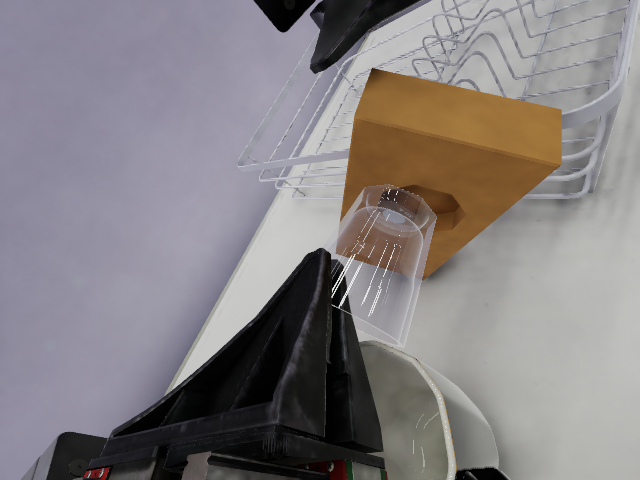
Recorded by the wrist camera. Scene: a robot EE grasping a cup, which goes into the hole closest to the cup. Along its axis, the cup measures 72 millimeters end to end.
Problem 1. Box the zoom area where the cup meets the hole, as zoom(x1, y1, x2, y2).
zoom(260, 140, 500, 380)
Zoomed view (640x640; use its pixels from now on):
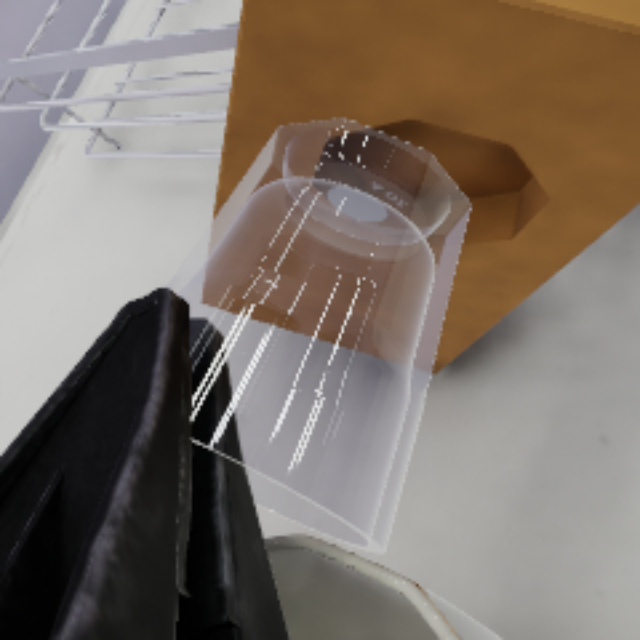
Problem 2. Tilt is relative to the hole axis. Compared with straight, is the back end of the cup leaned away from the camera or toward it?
Away from the camera
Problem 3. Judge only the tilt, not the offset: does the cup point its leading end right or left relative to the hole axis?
right
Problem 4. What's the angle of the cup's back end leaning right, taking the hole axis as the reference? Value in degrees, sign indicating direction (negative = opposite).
-9
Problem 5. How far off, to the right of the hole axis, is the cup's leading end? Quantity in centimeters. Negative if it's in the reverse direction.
-1.30
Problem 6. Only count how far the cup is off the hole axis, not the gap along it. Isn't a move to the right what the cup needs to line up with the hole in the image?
Yes
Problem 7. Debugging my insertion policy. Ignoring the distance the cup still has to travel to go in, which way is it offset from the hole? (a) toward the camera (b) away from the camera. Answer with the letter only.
a
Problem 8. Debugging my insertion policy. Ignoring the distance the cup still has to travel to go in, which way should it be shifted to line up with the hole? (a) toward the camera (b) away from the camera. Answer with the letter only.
b
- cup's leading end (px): (364, 181)
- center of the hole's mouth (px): (422, 191)
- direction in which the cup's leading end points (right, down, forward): [0.45, -0.85, 0.28]
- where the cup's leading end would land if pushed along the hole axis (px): (370, 161)
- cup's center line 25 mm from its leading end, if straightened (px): (340, 279)
